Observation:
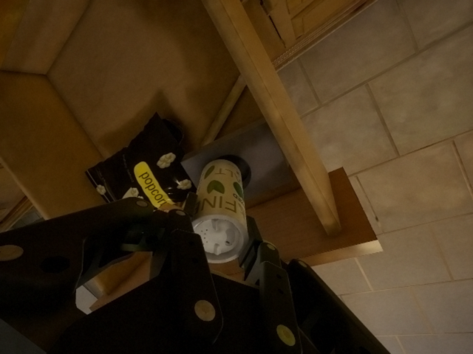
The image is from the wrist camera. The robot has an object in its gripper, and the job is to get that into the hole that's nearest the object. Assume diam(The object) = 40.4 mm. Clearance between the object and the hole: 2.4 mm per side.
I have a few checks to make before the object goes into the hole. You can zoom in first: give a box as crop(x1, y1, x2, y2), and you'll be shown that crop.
crop(170, 120, 330, 280)
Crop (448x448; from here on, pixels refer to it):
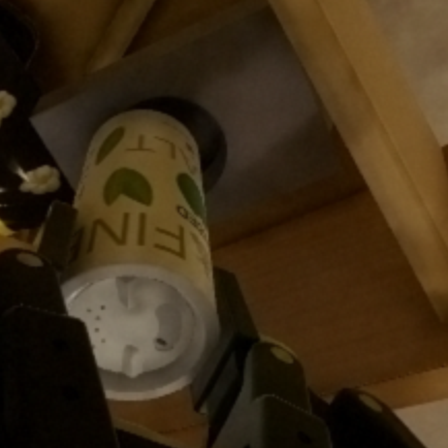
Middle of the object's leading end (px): [144, 158]
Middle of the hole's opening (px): [166, 154]
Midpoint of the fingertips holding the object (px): [131, 269]
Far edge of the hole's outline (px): [165, 207]
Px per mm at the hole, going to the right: 2.7
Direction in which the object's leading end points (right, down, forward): [-0.03, -0.44, 0.90]
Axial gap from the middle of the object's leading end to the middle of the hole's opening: 1 mm
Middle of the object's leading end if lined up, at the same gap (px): [166, 155]
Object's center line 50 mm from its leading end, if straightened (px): [140, 232]
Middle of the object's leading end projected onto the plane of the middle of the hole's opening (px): [144, 157]
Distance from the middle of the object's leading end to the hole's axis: 8 mm
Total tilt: 1 deg
